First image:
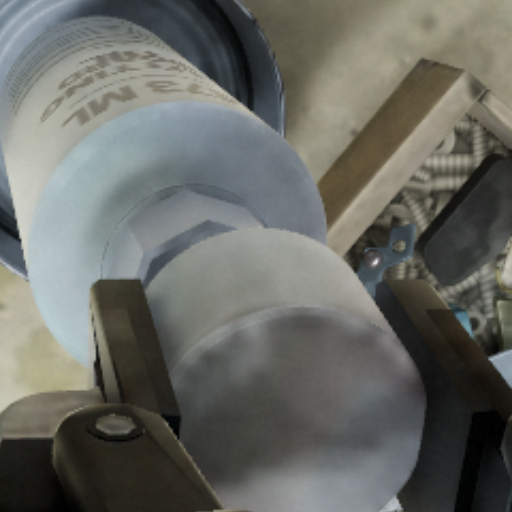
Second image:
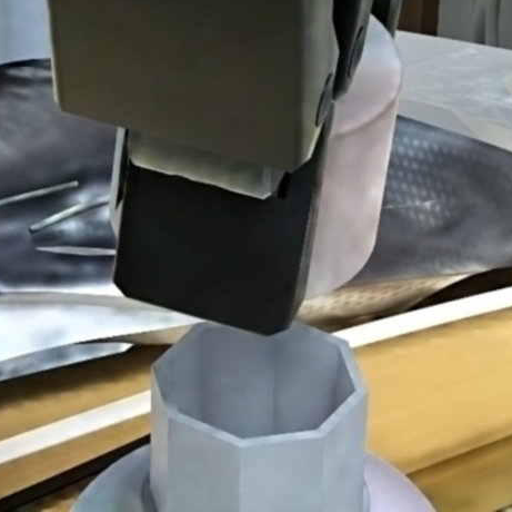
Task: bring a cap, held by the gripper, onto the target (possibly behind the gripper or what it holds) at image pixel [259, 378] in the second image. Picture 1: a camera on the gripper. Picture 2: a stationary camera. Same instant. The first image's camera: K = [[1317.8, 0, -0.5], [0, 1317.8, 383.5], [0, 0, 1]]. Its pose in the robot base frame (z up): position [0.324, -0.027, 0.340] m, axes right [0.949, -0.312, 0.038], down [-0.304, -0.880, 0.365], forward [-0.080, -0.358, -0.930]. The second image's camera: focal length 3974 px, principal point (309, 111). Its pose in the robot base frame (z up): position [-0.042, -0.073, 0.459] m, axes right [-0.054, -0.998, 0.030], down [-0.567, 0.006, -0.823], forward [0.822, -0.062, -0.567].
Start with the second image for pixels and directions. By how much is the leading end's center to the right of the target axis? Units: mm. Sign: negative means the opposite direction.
-3
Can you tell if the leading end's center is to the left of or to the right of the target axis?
Left
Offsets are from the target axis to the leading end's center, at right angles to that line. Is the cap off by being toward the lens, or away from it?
Away from the lens, 1 mm.
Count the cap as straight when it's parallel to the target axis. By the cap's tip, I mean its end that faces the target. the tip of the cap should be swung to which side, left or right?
right
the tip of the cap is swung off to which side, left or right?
left
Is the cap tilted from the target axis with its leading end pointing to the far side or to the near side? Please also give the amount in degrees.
Far side, 3°
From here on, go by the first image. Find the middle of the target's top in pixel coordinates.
(210, 307)
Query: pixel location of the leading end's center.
(248, 342)
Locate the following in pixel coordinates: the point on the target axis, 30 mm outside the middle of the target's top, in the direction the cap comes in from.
(254, 380)
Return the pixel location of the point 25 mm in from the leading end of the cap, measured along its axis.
(288, 434)
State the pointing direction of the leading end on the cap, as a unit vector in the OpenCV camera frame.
[-0.01, -0.45, 0.89]
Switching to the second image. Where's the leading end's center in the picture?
(242, 220)
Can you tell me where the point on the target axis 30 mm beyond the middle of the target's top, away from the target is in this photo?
(265, 180)
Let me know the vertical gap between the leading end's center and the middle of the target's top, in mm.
23 mm
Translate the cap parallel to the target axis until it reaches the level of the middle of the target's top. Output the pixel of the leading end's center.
(238, 371)
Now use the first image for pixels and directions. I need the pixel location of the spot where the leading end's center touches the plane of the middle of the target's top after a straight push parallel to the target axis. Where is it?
(215, 290)
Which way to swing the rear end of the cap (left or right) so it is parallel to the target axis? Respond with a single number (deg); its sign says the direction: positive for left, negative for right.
-1
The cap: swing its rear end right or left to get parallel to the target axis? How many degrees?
Right, 1°
